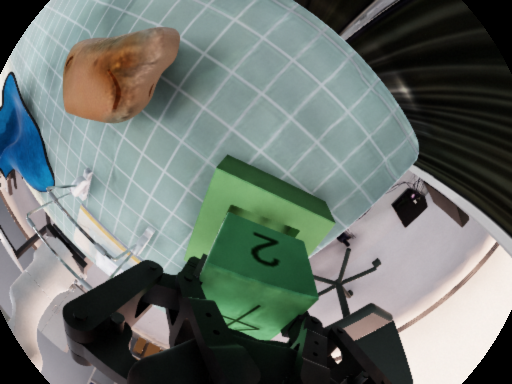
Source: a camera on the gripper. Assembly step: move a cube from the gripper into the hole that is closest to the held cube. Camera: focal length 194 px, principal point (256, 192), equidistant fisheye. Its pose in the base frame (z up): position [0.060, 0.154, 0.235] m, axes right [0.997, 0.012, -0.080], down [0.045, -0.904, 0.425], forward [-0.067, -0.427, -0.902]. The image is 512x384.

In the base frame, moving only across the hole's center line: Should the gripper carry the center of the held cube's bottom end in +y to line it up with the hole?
no
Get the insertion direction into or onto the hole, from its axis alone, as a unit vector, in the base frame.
[0.00, 0.00, -1.00]
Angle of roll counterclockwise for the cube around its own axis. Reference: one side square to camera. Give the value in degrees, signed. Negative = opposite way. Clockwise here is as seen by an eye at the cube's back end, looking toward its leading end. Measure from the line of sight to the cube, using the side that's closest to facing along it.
-19
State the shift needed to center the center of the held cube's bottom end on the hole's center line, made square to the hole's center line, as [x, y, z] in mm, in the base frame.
[-2.1, -13.4, 0.0]
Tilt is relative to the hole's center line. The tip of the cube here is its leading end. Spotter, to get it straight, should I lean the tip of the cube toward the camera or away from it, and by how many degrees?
Toward the camera, 6°
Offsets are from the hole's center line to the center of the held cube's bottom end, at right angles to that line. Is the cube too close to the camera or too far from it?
Too close
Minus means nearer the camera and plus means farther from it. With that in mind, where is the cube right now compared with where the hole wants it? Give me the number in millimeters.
-13.5 mm
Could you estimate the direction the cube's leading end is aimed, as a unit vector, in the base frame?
[-0.02, -0.11, -0.99]
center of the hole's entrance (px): (250, 244)
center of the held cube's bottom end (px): (248, 257)
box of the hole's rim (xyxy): [207, 201, 300, 276]
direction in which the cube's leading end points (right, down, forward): [0.06, -0.33, 0.94]
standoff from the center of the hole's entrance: 33.0 mm
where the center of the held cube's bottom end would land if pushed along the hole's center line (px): (252, 234)
